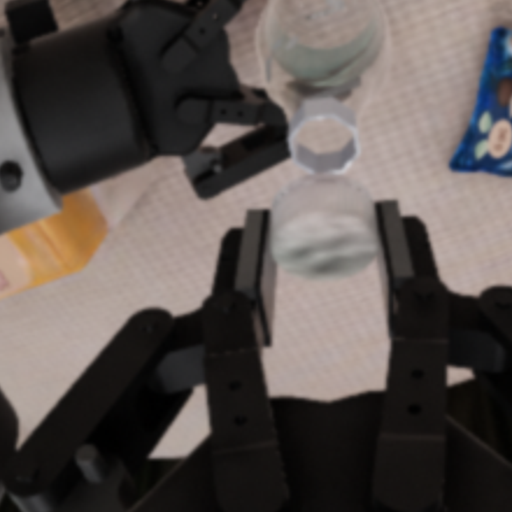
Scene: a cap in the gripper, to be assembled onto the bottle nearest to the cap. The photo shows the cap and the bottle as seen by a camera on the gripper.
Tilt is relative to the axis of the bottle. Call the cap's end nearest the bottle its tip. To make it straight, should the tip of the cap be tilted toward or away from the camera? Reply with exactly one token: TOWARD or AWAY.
AWAY

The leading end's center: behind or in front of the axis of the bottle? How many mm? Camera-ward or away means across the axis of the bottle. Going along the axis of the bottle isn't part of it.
0.5 mm behind

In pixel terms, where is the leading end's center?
[323, 208]

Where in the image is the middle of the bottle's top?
[324, 146]

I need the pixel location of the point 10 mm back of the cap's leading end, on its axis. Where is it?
[324, 233]

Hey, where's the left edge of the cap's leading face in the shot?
[271, 209]

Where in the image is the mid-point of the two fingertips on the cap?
[324, 242]

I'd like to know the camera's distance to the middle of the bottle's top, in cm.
23.2 cm

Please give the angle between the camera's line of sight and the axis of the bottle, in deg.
31

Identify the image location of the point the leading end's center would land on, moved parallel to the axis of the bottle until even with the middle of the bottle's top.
[323, 147]

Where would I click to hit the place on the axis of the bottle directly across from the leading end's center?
[324, 207]

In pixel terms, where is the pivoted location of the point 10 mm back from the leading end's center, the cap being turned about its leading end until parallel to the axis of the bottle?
[323, 228]

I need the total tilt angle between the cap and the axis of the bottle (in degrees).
12
